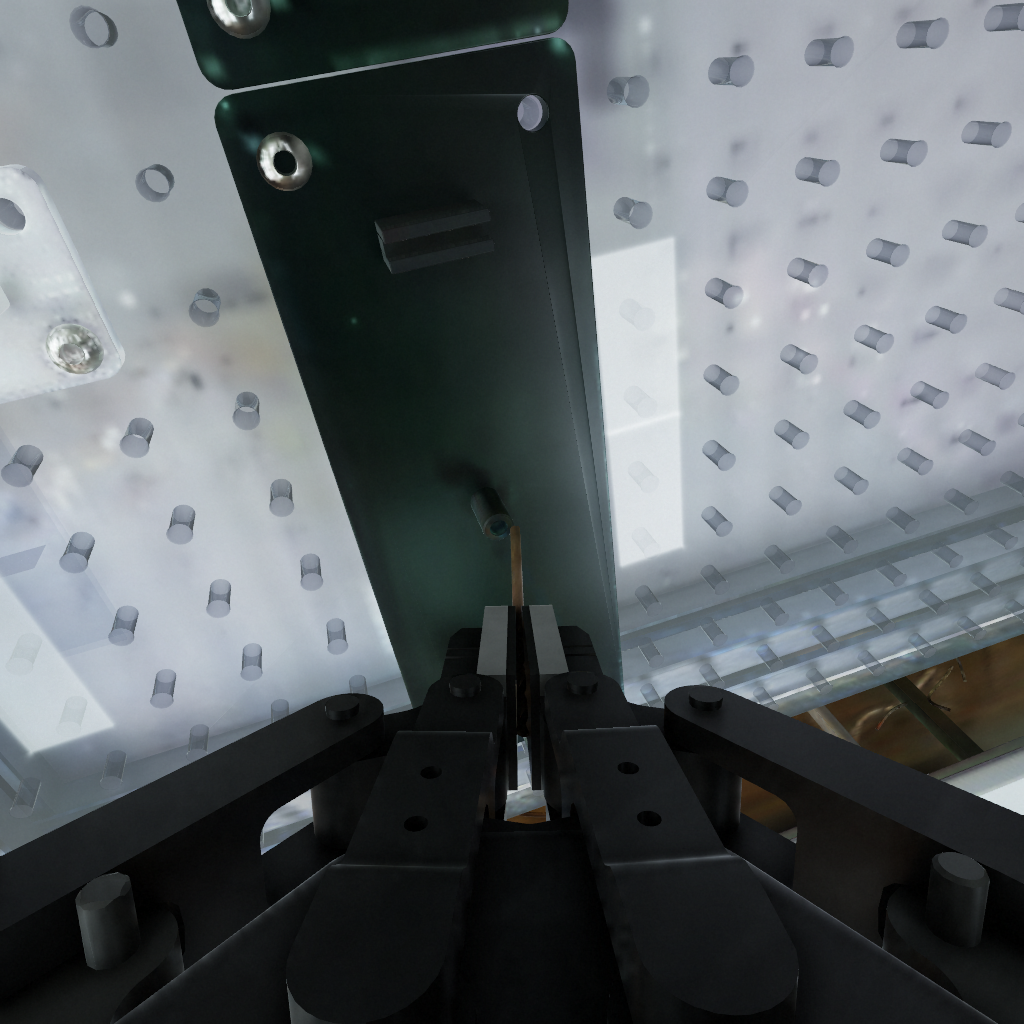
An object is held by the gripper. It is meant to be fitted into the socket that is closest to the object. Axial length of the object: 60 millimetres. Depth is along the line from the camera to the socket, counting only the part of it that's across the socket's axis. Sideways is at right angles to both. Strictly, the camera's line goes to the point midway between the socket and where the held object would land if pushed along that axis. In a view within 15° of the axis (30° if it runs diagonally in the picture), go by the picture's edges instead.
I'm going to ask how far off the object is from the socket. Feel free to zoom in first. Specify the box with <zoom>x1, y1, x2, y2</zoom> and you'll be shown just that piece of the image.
<zoom>470, 480, 610, 620</zoom>
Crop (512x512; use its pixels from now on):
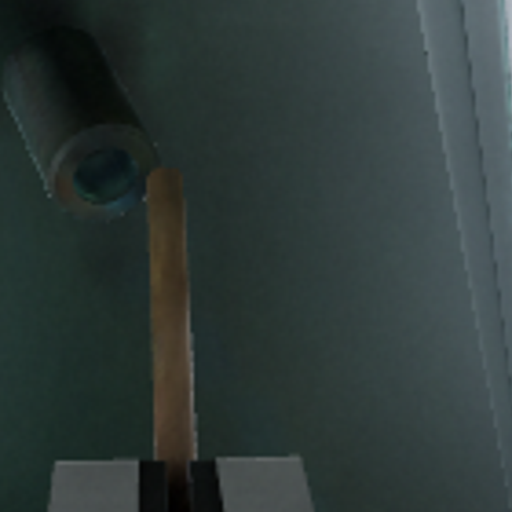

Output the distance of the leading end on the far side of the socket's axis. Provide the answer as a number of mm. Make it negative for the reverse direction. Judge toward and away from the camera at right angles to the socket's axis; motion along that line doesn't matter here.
2

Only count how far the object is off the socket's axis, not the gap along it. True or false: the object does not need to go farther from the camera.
True

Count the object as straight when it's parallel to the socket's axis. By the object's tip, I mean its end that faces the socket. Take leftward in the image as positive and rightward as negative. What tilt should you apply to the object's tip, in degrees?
16.2°

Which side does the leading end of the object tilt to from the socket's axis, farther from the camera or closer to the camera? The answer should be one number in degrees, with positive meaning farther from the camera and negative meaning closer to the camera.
0.0

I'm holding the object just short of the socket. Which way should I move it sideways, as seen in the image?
Left.

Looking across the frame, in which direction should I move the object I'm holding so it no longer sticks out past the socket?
To the left.

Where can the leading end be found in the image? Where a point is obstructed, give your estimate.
[165, 178]

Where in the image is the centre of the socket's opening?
[105, 176]

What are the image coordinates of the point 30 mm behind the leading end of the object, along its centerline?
[177, 500]

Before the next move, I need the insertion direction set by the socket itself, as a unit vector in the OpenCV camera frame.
[-0.28, -0.51, 0.81]

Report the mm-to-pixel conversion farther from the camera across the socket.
11.7

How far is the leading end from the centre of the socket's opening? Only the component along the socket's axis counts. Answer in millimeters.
1 mm

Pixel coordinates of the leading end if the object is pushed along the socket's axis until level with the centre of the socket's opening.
[162, 172]
